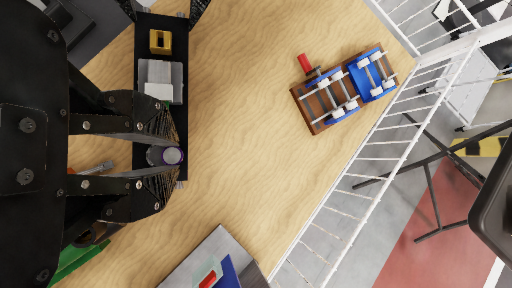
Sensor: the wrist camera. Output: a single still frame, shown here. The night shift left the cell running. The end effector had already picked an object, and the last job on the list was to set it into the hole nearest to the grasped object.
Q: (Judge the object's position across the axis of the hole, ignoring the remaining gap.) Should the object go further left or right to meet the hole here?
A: left
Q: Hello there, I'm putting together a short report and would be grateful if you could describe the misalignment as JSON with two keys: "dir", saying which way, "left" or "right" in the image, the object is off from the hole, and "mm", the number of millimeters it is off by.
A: {"dir": "right", "mm": 11.4}
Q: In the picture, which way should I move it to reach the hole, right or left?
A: left
